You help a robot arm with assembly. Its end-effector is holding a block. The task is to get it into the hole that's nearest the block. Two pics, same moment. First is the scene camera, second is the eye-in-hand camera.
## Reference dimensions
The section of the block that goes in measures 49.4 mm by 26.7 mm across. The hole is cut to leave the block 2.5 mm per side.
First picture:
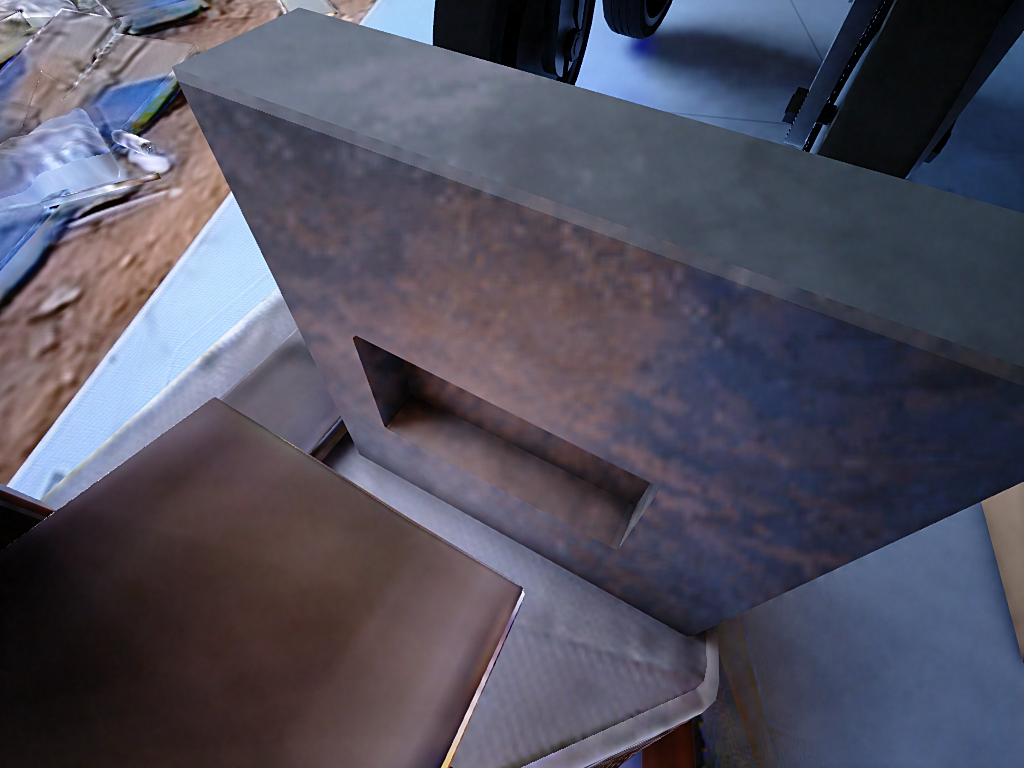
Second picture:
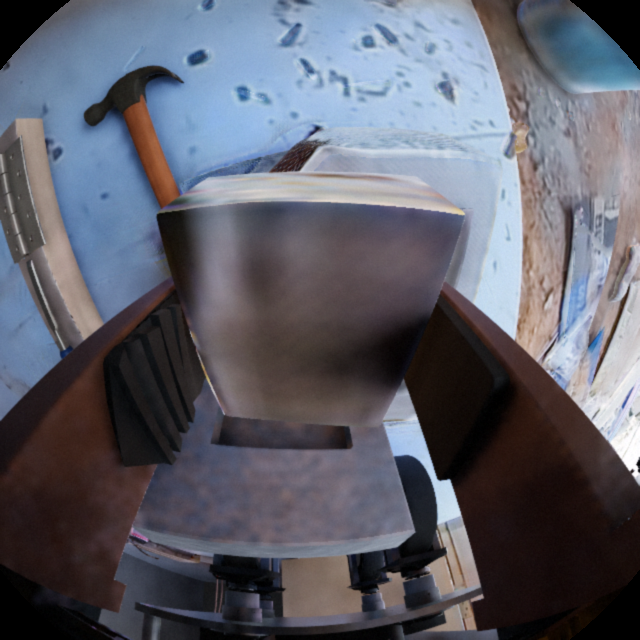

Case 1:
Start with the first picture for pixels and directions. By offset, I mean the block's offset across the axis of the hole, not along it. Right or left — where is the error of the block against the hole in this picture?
Left
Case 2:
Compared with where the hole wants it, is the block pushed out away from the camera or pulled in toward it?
Pulled in
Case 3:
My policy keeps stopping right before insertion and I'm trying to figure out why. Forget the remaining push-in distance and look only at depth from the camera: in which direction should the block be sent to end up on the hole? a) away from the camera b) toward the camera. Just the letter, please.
a
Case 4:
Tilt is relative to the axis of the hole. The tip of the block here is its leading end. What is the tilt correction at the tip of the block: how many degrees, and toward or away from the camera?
11° toward the camera
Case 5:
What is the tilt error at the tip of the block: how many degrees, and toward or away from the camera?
11° away from the camera
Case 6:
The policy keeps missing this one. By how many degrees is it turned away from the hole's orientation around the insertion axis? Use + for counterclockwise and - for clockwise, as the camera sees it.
-4°
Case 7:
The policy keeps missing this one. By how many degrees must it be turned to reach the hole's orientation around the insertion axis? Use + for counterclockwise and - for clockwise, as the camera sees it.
4°
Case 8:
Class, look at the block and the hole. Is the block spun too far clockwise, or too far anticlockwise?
clockwise
